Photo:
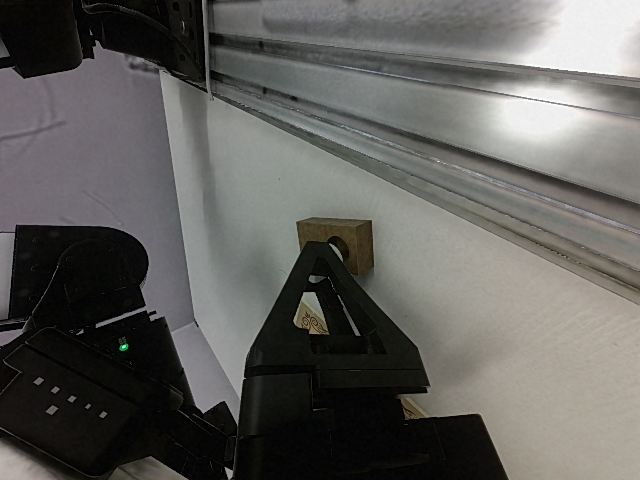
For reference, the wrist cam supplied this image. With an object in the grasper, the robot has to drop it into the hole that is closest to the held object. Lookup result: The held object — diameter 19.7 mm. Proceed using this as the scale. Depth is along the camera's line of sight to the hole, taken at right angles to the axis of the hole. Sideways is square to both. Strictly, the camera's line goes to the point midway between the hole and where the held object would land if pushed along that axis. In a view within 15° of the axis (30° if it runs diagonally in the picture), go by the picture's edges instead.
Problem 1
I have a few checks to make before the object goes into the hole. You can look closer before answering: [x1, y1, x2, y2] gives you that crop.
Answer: [300, 200, 400, 300]
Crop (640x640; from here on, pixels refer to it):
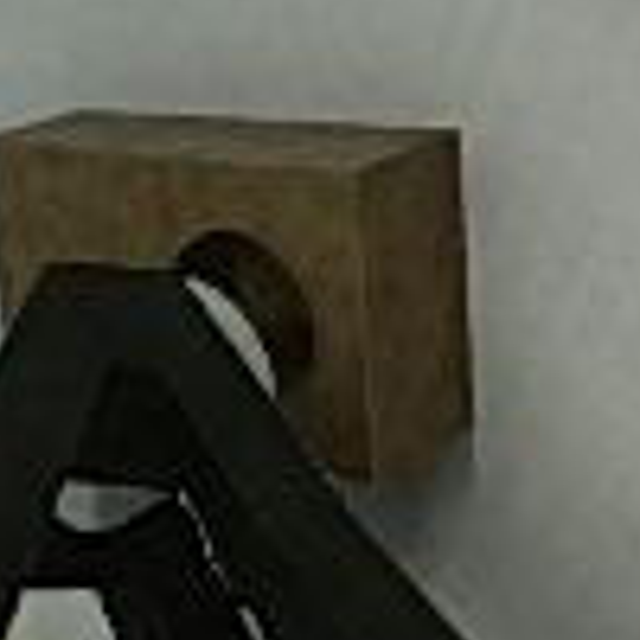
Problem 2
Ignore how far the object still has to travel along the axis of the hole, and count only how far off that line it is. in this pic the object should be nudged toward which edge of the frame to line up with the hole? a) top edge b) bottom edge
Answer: a
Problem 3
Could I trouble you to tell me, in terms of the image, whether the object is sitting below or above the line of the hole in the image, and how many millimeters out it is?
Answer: Below, 3 mm
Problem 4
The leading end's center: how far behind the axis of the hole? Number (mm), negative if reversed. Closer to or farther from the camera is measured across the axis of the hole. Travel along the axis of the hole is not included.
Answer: -5
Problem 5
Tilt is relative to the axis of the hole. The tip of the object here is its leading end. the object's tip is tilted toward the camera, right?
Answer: yes
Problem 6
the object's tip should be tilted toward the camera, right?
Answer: no
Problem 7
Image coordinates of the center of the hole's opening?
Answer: (237, 321)
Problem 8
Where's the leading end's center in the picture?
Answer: (208, 364)
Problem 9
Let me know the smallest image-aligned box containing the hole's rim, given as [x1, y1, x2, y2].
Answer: [168, 230, 313, 409]
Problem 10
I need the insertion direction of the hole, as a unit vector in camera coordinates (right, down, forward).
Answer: [0.69, -0.27, 0.67]
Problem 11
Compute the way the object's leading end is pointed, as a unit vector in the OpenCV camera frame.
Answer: [0.75, -0.34, 0.57]
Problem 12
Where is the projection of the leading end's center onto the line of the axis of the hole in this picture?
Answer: (171, 352)
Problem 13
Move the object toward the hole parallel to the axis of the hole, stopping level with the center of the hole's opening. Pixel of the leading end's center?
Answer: (275, 332)
